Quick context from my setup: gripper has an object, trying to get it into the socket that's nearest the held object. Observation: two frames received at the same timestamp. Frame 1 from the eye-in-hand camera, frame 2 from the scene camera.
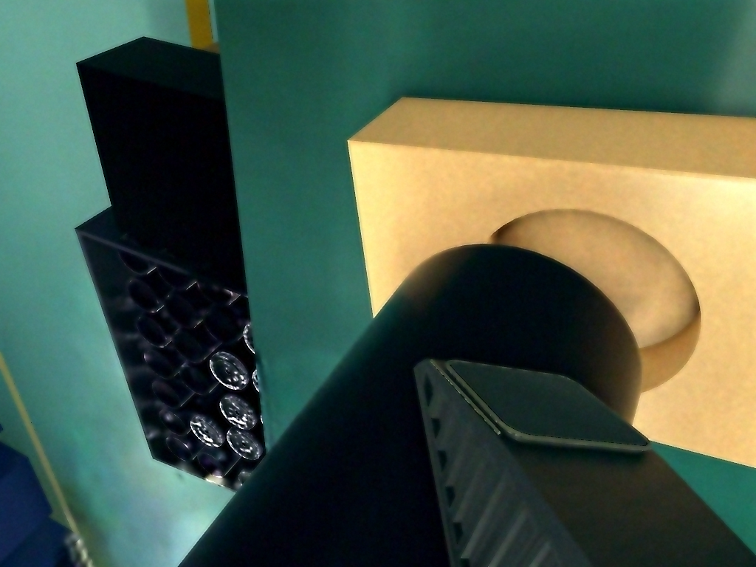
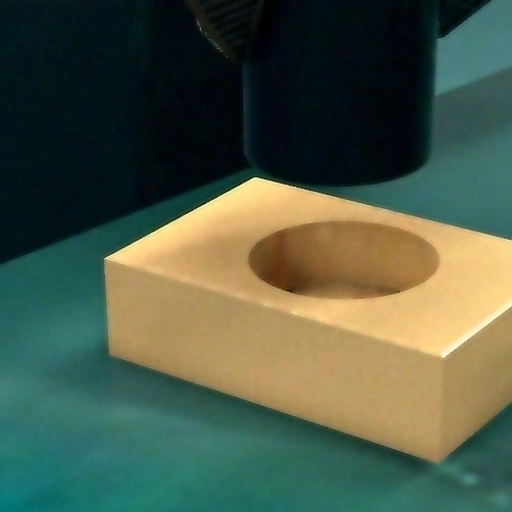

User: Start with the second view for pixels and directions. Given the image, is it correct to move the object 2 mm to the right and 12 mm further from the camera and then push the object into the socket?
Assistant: Not yet. That move goes the wrong way. Move the object 2 mm to the right and 12 mm nearer to the camera. Then slide it straight in.
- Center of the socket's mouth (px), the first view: [576, 310]
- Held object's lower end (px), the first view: [509, 351]
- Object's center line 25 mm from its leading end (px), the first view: [472, 424]
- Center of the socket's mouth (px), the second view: [343, 258]
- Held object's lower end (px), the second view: [338, 151]
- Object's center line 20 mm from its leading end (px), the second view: [339, 92]
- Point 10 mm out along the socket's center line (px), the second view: [343, 230]
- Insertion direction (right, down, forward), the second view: [0.03, 0.88, 0.48]
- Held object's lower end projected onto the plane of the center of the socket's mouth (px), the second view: [337, 243]
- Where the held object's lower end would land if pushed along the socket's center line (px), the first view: [547, 279]
